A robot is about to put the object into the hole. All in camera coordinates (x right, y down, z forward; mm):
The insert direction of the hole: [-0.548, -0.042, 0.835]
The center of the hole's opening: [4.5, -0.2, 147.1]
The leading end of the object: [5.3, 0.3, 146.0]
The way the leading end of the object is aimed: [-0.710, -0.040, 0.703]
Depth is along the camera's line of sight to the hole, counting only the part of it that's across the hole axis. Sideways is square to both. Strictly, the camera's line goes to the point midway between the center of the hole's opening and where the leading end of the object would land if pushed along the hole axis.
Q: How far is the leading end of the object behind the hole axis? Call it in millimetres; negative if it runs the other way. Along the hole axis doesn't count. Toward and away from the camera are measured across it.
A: 0
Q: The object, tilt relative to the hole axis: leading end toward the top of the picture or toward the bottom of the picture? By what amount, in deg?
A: 1 degree down
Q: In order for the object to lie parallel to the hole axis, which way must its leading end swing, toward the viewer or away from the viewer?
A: away
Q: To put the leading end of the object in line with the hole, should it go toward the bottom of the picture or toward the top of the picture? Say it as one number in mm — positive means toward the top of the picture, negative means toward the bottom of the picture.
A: 0
